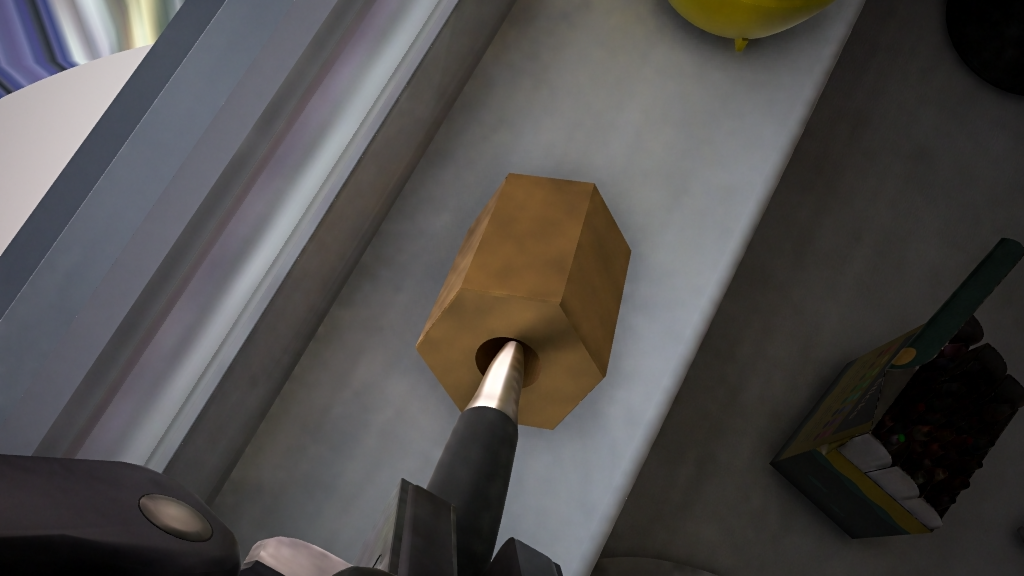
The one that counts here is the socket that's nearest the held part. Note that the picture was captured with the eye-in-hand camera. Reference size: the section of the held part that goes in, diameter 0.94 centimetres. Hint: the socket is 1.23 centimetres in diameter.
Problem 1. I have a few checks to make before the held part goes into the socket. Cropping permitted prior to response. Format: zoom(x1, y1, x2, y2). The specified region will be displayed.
zoom(370, 240, 610, 480)
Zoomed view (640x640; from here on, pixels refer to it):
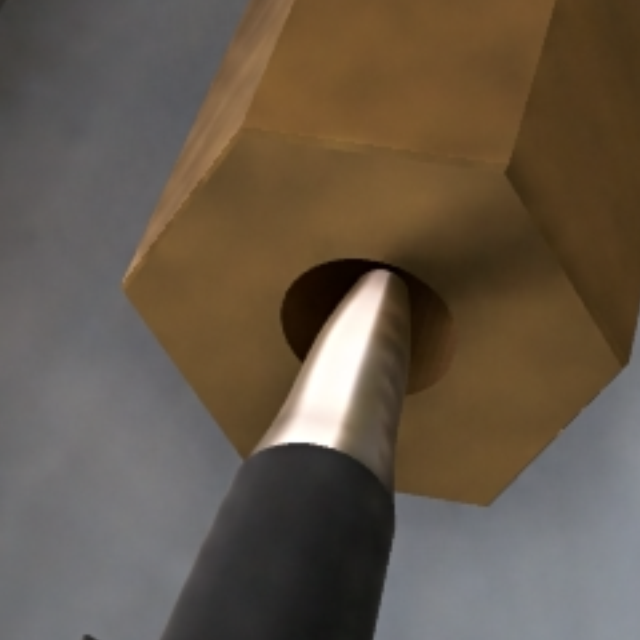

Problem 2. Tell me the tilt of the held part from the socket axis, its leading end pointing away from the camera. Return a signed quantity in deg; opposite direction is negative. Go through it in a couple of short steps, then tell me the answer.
Leading end at [383, 289]
30 mm back along its center line: [288, 581]
If it were straight, that would be at [274, 622]
The difference has a component of 41.1 px nearer to the camera
At about 11.67 px/mm, that's 41.1 / 11.67 = 3.5 mm
Its tail end leans asin(3.5 / 30) = 7° that way, so its leading end points further from the camera
Final answer: 7

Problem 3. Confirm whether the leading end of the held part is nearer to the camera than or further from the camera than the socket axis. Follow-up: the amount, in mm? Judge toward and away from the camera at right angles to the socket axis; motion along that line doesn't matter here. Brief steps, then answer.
Leading end at [383, 289], socket at [369, 329]
Gap along the axis ≈ 1.2 mm
Pushed straight in, it lands at [386, 278]
Its miss has a component of 54.2 px nearer to the camera
Scale that way ≈ 10.99 px/mm
Offset = 54.2 / 10.99 = 4.9 mm
Final answer: nearer, 4.9 mm

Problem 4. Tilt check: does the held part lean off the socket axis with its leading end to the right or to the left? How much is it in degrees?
0°

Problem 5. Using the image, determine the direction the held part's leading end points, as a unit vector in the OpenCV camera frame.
[0.18, -0.50, 0.85]
